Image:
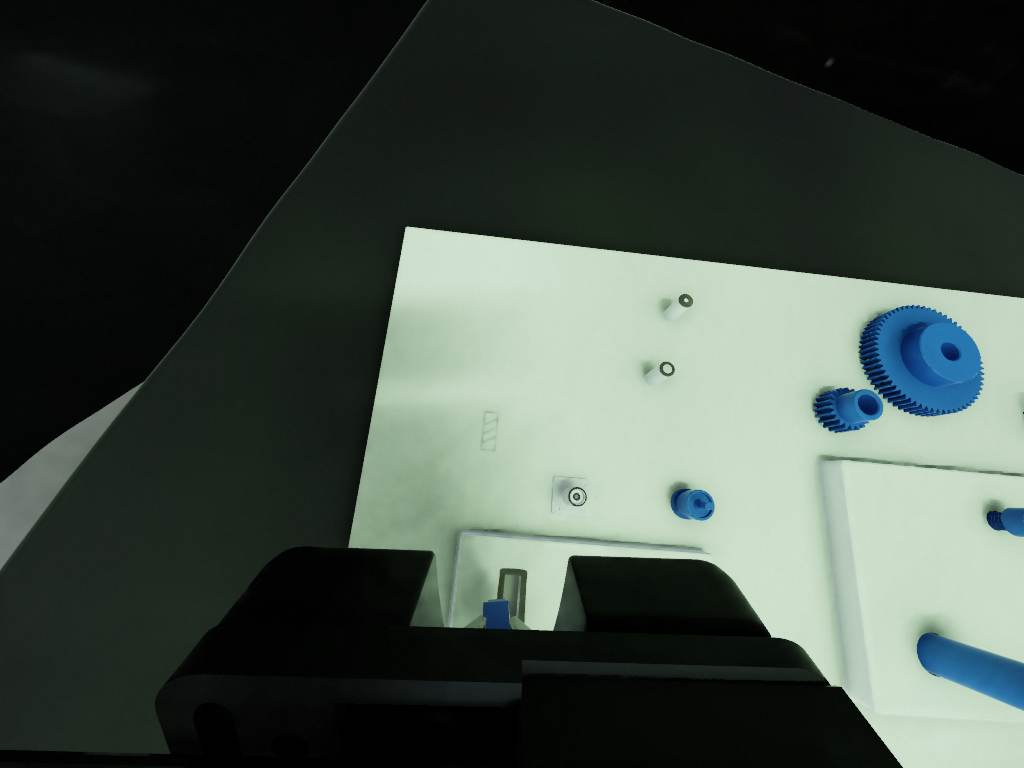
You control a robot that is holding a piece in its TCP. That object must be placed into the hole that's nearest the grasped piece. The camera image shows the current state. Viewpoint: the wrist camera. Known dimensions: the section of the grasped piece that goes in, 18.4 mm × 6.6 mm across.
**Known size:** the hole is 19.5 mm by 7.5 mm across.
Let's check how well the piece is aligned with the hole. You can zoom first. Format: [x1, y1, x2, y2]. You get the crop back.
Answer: [450, 550, 580, 680]
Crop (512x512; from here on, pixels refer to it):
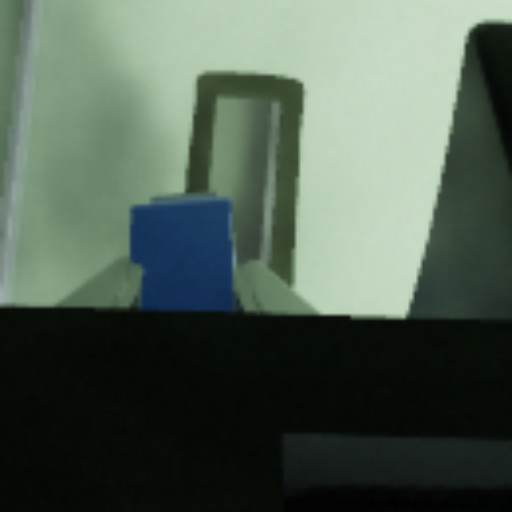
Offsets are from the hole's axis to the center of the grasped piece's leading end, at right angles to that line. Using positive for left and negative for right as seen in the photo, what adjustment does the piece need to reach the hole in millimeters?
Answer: -6 mm
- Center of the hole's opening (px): (242, 194)
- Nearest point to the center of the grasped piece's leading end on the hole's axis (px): (251, 231)
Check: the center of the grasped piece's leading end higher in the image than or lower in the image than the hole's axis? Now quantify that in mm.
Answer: Lower, 6 mm
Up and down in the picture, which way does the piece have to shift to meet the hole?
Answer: Up
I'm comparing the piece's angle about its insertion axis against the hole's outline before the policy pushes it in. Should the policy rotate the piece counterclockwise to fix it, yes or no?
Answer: No.
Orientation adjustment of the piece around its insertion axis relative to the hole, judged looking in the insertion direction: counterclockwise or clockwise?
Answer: clockwise
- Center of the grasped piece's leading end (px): (189, 295)
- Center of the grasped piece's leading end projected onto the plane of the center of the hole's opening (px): (184, 252)
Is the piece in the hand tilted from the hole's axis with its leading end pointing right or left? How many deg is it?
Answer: Right, 3°
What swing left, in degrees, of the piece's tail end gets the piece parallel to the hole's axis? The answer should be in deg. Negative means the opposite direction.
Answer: -3
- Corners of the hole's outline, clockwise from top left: (216, 95), (282, 100), (268, 296), (199, 291)
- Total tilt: 3°
